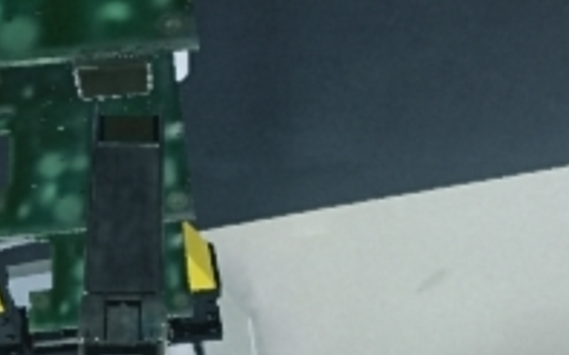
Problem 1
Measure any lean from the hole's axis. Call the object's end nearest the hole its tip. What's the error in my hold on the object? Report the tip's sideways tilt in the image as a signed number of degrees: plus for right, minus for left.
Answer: 5°
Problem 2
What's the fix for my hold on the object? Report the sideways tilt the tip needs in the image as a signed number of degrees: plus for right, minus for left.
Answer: -5°
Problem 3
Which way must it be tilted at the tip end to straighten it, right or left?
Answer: left
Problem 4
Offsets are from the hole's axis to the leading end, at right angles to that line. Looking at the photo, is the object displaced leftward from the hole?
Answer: No
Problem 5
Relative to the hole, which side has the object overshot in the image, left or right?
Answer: Right
